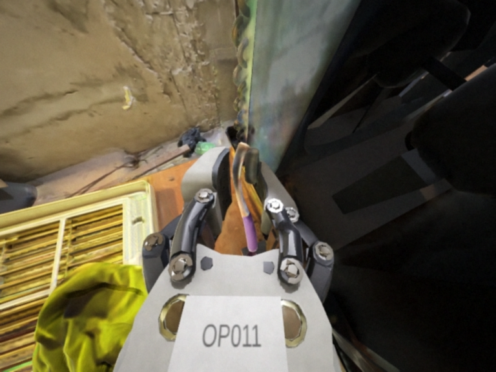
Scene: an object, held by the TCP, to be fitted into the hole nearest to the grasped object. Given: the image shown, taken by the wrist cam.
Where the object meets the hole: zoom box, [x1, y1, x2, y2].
[210, 180, 310, 280]
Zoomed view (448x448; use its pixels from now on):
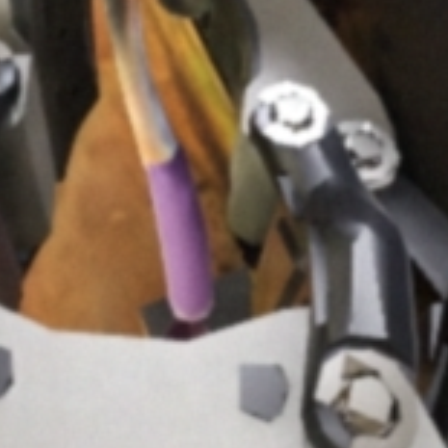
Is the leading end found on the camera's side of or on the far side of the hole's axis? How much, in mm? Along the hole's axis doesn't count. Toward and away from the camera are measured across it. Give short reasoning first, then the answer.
Leading end at (191, 301), hole at (187, 339)
Gap along the axis ≈ 13.4 mm
Pushed straight in, it lands at (194, 325)
Its miss has a component of 13.0 px away from the camera
Scale that way ≈ 3.21 px/mm
Offset = 13.0 / 3.21 = 4.0 mm
=> far side, 4.0 mm
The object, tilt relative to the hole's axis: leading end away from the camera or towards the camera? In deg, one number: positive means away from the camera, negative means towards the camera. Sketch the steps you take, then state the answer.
Leading end at (191, 301)
50 mm back along its center line: (179, 189)
If it were straight, that would be at (180, 193)
The difference has a component of 4.0 px away from the camera
At about 3.26 px/mm, that's 4.0 / 3.26 = 1.2 mm
Its tail end leans asin(1.2 / 50) = 1° that way, so its leading end points towards the camera
=> -1
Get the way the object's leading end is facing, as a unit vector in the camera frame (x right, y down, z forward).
[0.08, 0.79, 0.60]
